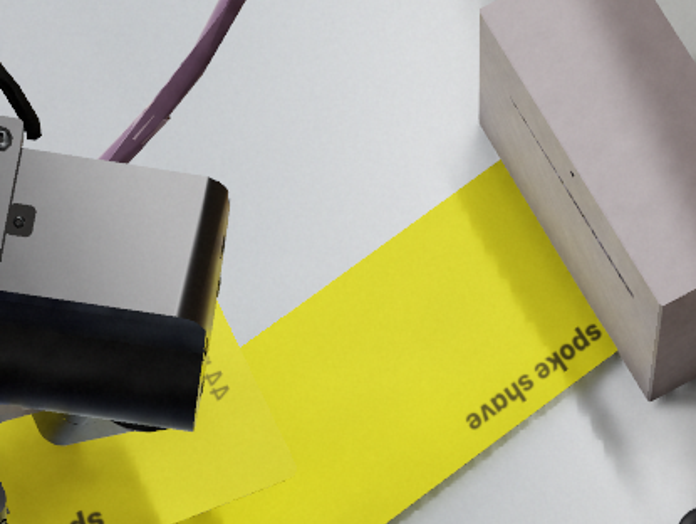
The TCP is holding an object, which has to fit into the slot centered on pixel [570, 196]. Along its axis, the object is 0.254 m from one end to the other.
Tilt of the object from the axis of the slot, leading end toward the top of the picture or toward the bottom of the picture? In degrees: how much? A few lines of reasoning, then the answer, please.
Leading end at (247, 364)
50 mm back along its center line: (87, 426)
If it were straight, that would be at (93, 443)
The difference has a component of 17.3 px toward the top of the picture
At about 3.48 px/mm, that's 17.3 / 3.48 = 5.0 mm
Its back end leans asin(5.0 / 50) = 6° that way, so its leading end points toward the bottom of the picture
Answer: Down, 6 deg
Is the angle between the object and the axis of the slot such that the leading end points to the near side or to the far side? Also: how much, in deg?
Far side, 5 deg
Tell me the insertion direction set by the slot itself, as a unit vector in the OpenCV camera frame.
[0.86, -0.43, 0.25]
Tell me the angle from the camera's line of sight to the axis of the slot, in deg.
77 deg
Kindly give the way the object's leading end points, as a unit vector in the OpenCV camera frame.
[0.88, -0.33, 0.34]
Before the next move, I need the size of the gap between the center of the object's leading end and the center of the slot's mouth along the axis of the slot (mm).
113.2 mm
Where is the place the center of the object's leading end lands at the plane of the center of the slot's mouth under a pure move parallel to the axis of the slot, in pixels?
(584, 191)
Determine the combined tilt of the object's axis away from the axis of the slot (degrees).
8 deg
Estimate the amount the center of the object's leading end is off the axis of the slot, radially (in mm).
19.7 mm
